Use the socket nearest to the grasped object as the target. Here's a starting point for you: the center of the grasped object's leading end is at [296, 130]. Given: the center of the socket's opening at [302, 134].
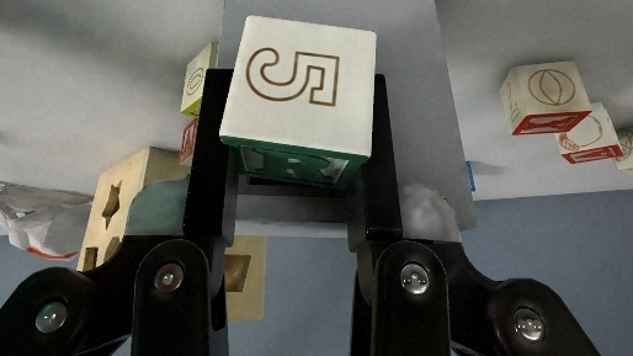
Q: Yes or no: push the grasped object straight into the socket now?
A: No. Turn the grasped object 7° anticlockwise, as seen from its tail end. Shift the grasped object 1.8 mm to the right and 1.1 mm further from the camera. Then guide it straight in.
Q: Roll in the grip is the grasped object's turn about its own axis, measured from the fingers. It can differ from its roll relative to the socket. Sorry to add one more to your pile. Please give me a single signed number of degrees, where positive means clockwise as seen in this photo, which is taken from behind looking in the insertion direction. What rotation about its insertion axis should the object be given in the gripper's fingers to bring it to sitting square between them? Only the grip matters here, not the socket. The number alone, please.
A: -7
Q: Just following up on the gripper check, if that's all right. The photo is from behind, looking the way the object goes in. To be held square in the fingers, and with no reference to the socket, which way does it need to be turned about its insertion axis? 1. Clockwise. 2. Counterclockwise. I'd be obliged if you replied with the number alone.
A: 2
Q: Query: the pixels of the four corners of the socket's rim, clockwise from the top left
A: [253, 86], [351, 90], [356, 188], [245, 184]
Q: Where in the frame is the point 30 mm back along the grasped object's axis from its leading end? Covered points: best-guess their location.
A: [303, 79]
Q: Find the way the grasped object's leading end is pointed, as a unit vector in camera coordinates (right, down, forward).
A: [-0.03, 0.44, 0.90]
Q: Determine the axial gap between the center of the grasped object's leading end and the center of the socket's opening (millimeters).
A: 5.3 mm
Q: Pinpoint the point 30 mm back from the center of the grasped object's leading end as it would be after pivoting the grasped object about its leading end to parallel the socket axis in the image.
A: [305, 78]
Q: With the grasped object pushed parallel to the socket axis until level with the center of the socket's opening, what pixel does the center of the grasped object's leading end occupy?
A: [295, 136]
